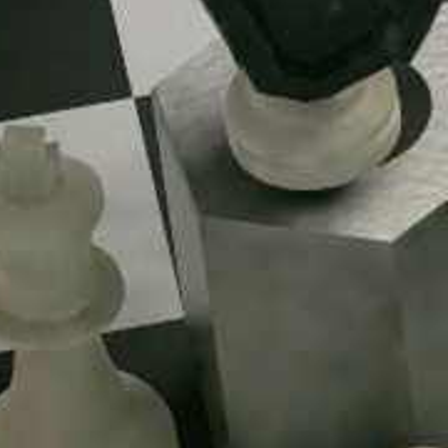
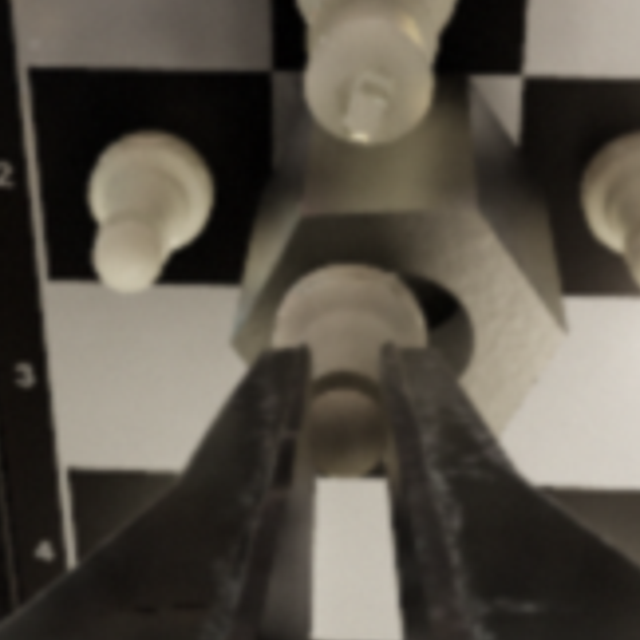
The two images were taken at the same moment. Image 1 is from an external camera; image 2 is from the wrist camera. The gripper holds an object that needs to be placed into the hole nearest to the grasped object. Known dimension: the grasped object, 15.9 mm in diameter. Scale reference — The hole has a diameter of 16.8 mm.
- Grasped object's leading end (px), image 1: (315, 131)
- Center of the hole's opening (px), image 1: (341, 110)
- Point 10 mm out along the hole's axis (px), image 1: (331, 31)
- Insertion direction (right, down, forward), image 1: [0.17, 0.72, 0.67]
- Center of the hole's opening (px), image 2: (396, 340)
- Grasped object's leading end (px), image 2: (350, 328)
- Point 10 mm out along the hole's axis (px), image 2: (395, 391)
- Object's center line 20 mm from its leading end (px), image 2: (343, 432)
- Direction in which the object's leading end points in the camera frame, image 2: [0.07, -0.44, 0.90]
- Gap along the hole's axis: 2.7 mm
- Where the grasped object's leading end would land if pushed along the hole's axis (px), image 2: (351, 315)
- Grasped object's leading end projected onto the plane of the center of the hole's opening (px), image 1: (318, 152)

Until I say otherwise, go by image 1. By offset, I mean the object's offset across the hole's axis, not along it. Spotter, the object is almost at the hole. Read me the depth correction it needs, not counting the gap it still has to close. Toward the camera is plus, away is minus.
-5.2 mm

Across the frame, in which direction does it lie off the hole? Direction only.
left

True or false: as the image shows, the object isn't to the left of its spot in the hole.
False

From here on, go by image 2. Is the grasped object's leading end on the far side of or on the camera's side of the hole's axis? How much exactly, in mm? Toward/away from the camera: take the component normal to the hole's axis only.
Camera's side, 2.9 mm

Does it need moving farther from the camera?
Yes.

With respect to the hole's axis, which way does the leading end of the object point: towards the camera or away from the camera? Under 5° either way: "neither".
neither

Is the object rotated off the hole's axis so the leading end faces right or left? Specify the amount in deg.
0°
